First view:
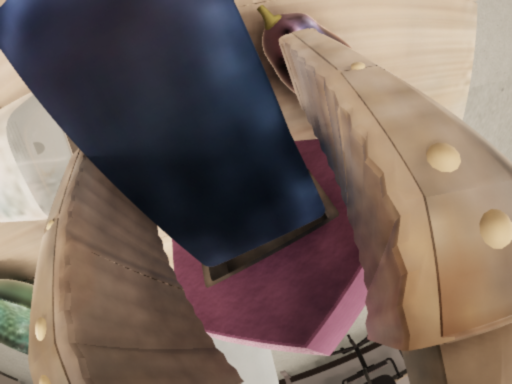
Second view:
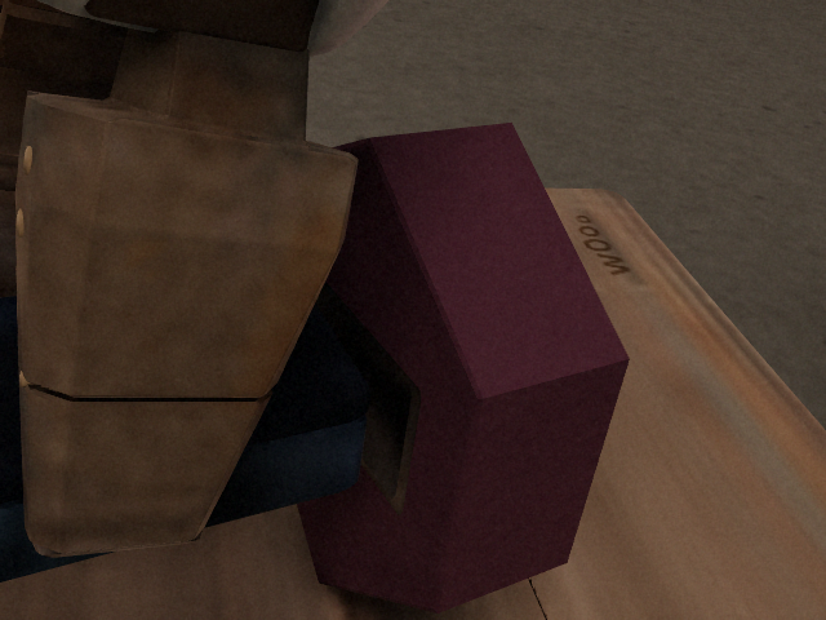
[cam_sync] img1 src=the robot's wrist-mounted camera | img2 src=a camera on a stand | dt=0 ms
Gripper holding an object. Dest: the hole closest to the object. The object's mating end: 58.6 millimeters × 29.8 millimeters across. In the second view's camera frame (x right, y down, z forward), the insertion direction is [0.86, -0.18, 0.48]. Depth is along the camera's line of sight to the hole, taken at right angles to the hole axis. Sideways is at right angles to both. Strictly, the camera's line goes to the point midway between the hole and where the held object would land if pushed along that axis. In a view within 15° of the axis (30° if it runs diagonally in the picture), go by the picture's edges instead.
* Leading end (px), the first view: (259, 221)
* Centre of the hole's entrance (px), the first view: (258, 225)
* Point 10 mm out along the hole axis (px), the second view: (304, 379)
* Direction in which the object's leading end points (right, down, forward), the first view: [0.40, 0.64, 0.65]
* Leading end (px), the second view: (323, 364)

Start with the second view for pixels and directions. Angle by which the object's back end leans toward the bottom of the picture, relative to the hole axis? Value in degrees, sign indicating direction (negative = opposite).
-2
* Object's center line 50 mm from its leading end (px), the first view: (202, 138)
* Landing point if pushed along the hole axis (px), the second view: (338, 361)

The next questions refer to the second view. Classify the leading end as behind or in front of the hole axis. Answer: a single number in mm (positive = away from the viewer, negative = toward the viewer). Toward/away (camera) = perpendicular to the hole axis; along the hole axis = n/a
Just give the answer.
0.5

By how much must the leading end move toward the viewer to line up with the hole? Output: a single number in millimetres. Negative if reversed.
0.5

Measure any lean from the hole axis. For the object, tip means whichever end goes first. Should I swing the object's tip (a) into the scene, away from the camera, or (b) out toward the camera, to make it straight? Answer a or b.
a

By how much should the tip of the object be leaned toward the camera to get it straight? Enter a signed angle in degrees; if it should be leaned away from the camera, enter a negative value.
-4°
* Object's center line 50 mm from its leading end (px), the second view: (116, 403)
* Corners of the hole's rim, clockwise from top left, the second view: (293, 251), (412, 390), (394, 502), (286, 355)
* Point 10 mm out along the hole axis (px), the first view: (248, 214)
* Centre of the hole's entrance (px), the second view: (341, 370)

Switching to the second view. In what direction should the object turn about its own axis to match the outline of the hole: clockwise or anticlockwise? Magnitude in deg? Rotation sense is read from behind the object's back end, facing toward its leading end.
Anticlockwise, 2°

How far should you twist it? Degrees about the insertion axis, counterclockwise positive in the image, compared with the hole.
+2
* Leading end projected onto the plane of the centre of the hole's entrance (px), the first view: (263, 225)
